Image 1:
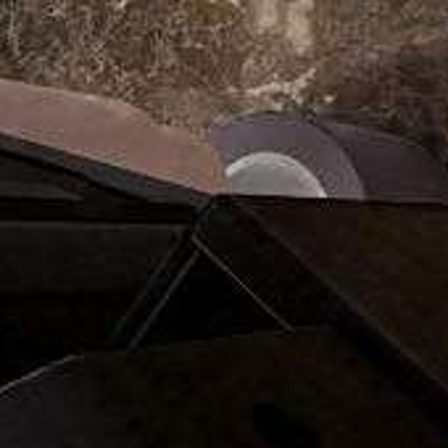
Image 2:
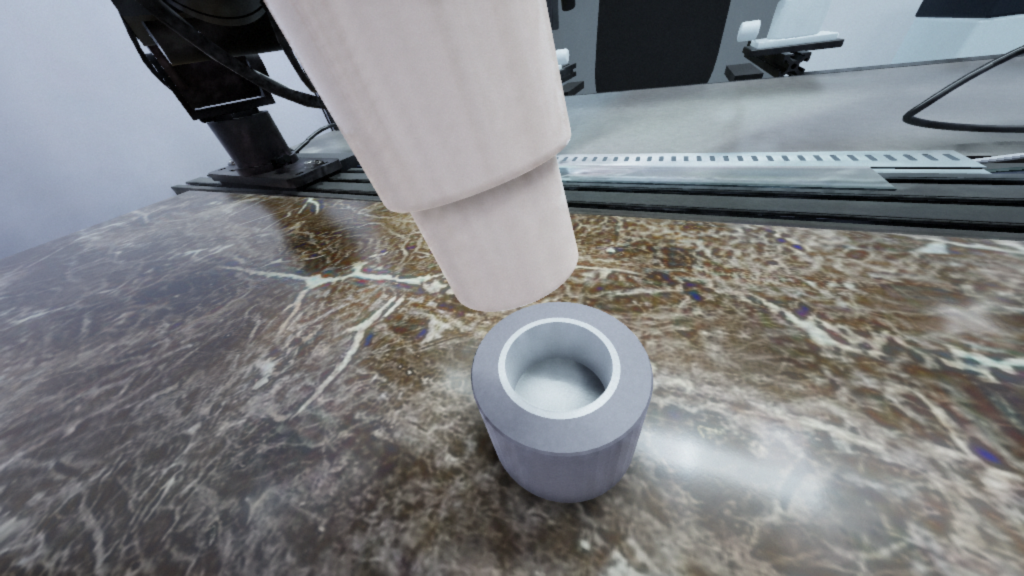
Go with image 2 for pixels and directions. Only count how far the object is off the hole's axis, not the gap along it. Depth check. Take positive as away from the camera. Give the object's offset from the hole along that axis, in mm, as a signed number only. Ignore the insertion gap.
-2
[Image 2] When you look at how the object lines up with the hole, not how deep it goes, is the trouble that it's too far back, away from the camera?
No
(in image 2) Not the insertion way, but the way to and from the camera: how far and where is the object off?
2 mm too close to the camera
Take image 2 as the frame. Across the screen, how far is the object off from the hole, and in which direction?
7 mm to the left
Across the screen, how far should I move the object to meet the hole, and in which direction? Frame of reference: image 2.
7 mm to the right
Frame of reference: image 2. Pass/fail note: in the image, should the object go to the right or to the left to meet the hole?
To the right
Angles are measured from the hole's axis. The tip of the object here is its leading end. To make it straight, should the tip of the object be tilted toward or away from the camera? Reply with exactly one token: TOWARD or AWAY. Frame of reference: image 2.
AWAY
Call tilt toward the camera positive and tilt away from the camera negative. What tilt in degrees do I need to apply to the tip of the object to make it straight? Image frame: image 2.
-7°
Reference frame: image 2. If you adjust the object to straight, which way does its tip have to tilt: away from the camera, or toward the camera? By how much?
Away from the camera, 7 degrees
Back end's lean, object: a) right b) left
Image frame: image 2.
b
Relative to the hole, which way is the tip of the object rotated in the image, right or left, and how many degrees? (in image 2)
Right, 11 degrees
